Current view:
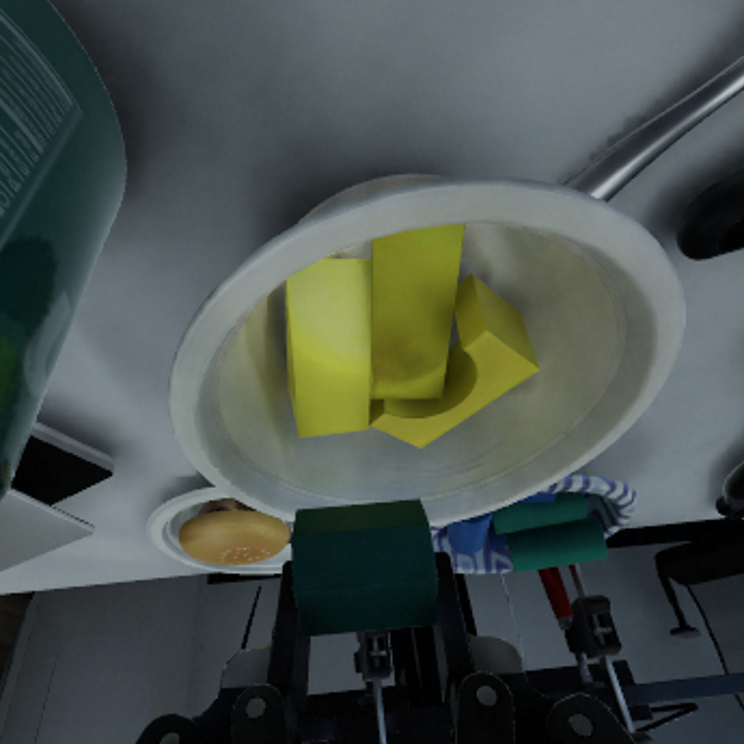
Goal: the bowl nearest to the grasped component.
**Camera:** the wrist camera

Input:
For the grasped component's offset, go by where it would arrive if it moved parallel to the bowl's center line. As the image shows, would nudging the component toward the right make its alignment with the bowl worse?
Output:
No
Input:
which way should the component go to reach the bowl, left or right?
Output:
right
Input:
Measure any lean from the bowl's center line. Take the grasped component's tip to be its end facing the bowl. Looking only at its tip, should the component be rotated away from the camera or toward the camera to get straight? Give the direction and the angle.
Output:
Away from the camera, 10°
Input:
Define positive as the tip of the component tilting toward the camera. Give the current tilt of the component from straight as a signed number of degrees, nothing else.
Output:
10
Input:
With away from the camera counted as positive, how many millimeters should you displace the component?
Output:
-9 mm
